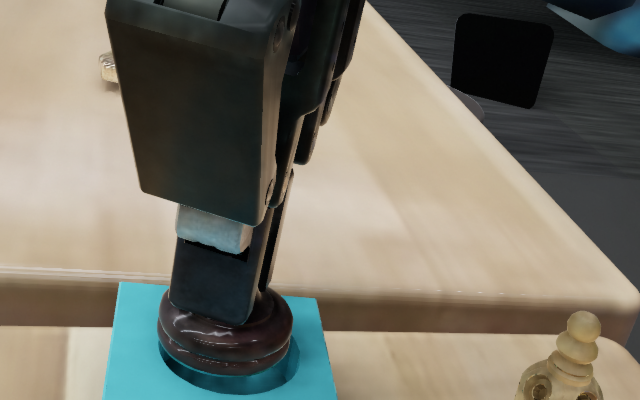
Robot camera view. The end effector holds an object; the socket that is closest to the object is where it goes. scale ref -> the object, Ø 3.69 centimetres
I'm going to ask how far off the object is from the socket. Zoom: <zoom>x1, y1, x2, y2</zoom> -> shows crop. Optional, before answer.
<zoom>60, 150, 310, 400</zoom>
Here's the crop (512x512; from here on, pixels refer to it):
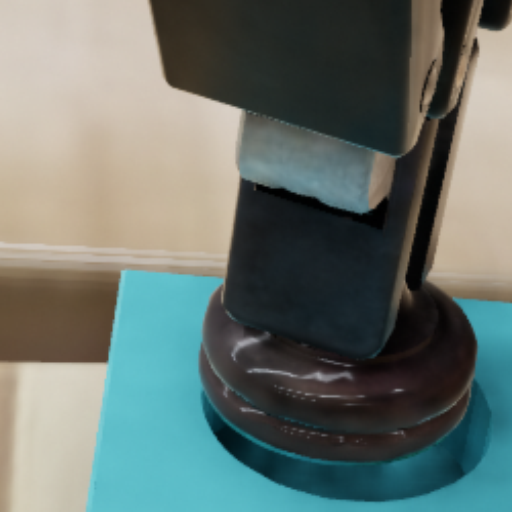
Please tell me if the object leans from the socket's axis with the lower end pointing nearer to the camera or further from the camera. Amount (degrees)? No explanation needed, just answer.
0 degrees
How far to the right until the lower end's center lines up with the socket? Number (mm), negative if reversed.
+2
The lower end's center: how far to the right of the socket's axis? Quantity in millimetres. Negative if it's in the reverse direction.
-2
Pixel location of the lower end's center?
[333, 385]
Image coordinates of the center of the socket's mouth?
[348, 405]
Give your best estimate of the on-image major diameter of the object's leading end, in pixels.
271 px
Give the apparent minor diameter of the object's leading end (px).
158 px
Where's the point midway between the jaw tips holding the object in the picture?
[330, 299]
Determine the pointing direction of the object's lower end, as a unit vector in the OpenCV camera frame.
[-0.19, 0.88, 0.43]
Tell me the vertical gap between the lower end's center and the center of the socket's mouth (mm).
2 mm
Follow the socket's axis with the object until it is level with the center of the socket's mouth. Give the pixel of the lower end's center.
[331, 399]
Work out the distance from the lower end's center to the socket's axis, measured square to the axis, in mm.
2 mm
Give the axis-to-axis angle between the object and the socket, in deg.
0 degrees
